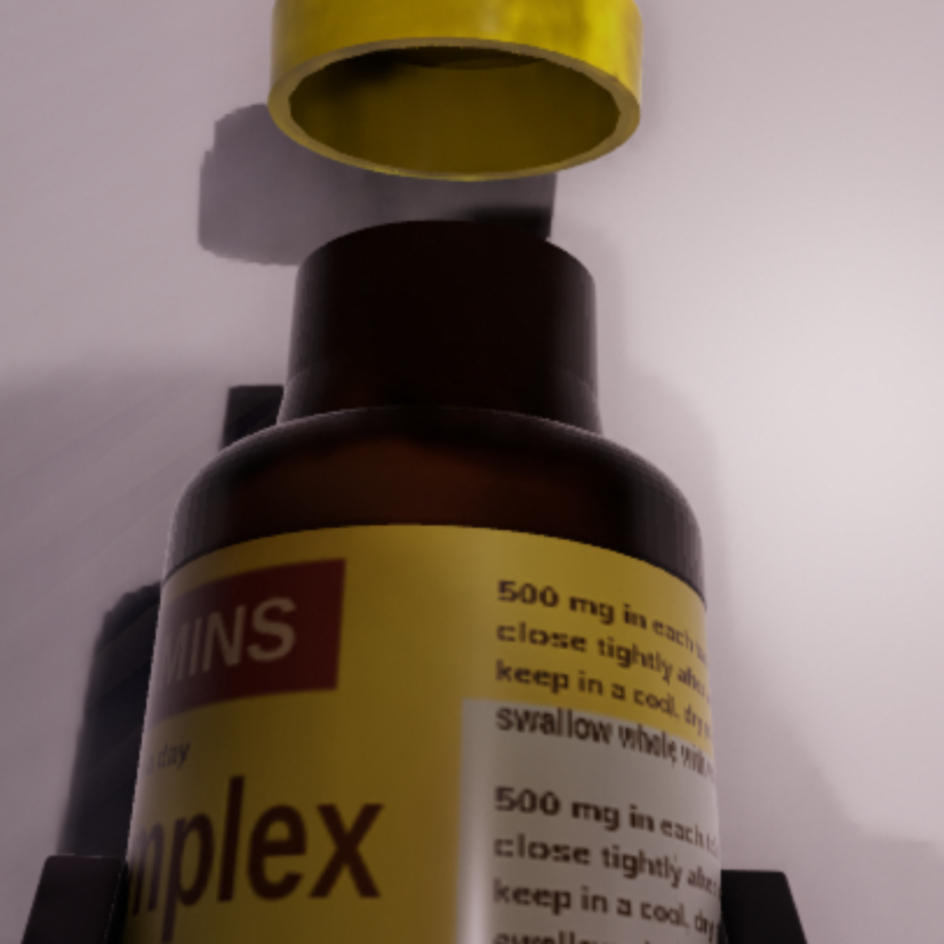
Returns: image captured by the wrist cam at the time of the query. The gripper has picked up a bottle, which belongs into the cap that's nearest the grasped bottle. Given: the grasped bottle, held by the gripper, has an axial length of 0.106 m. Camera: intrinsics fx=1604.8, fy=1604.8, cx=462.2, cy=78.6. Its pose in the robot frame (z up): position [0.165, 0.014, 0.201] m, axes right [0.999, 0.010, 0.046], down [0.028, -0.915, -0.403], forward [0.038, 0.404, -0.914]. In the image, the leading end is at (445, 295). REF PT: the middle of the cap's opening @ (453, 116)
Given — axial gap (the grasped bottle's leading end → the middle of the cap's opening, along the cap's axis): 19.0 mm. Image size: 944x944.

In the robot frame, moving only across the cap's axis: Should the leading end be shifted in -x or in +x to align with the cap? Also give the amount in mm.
0 mm

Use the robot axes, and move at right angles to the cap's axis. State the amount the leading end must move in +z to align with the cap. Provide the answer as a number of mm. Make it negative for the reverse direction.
3

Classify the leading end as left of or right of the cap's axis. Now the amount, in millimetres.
0 mm

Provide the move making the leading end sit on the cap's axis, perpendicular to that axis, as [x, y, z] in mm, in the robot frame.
[0.1, 0.0, 2.5]

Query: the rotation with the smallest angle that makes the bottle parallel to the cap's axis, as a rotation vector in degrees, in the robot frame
[11, 0, 0]

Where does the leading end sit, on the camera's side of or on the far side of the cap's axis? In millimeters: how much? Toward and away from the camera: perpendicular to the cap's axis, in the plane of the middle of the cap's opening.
Far side, 3 mm

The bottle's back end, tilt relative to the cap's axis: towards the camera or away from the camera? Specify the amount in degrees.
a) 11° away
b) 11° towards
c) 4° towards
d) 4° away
b

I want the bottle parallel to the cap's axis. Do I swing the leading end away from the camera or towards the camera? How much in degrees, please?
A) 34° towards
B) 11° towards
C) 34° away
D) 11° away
B

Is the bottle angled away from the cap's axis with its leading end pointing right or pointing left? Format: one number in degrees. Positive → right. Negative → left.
0
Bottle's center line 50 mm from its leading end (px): (425, 819)
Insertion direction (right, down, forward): [0.03, -0.91, 0.40]
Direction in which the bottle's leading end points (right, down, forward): [0.03, -0.82, 0.57]
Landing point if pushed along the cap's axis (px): (451, 124)
